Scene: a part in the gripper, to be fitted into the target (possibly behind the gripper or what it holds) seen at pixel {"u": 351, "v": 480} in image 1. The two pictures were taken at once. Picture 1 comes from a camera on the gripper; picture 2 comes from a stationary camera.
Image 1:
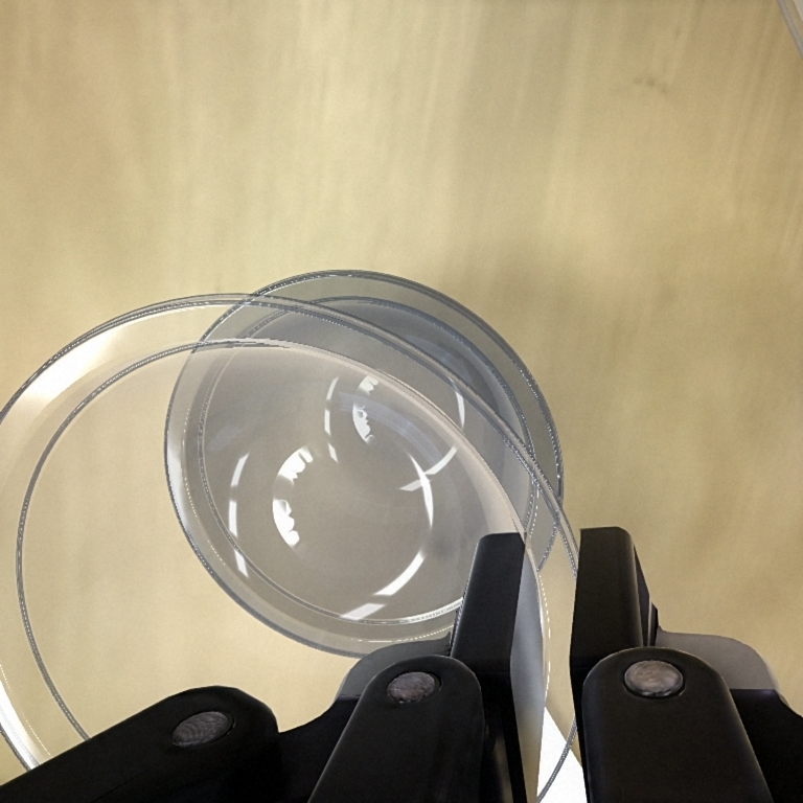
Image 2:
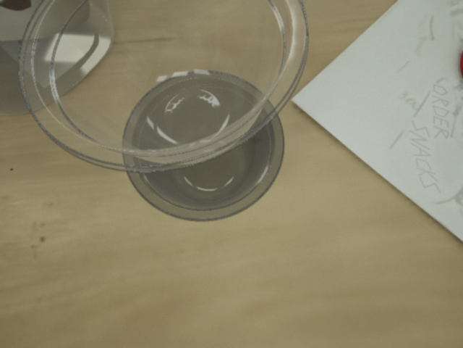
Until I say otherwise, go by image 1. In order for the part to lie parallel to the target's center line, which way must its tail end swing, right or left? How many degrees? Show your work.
Leading end at (342, 507)
50 mm back along its center line: (256, 620)
If it were straight, that would be at (246, 639)
The difference has a component of 11.5 px right
At about 6.29 px/mm, that's 11.5 / 6.29 = 1.8 mm
Its tail end leans asin(1.8 / 50) = 2° that way, so its leading end points left
Answer: left, 2 degrees
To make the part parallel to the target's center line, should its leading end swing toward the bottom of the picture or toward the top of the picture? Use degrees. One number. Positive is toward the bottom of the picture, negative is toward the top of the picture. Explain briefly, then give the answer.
Leading end at (342, 507)
50 mm back along its center line: (256, 620)
If it were straight, that would be at (246, 639)
The difference has a component of 19.8 px toward the top of the picture
At about 5.87 px/mm, that's 19.8 / 5.87 = 3.4 mm
Its tail end leans asin(3.4 / 50) = 4° that way, so its leading end points toward the bottom of the picture
Answer: -4
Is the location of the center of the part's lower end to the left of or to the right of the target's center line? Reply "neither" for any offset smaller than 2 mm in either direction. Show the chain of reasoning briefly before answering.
Leading end at (342, 507), target at (351, 480)
Gap along the axis ≈ 21.4 mm
Pushed straight in, it lands at (369, 471)
Its miss has a component of 18.1 px right
Scale that way ≈ 4.15 px/mm
Offset = 18.1 / 4.15 = 4.4 mm
Answer: right
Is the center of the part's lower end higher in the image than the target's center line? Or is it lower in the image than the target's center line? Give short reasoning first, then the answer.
Leading end at (342, 507), target at (351, 480)
Gap along the axis ≈ 21.4 mm
Pushed straight in, it lands at (369, 471)
Its miss has a component of 10.6 px toward the top of the picture
Scale that way ≈ 4.0 px/mm
Offset = 10.6 / 4.0 = 2.6 mm
Answer: higher
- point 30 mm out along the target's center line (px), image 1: (309, 534)
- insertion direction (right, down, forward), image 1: [0.22, -0.28, 0.93]
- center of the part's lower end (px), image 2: (193, 115)
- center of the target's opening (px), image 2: (203, 138)
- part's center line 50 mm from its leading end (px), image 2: (163, 39)
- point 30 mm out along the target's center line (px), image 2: (197, 112)
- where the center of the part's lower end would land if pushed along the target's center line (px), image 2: (197, 133)
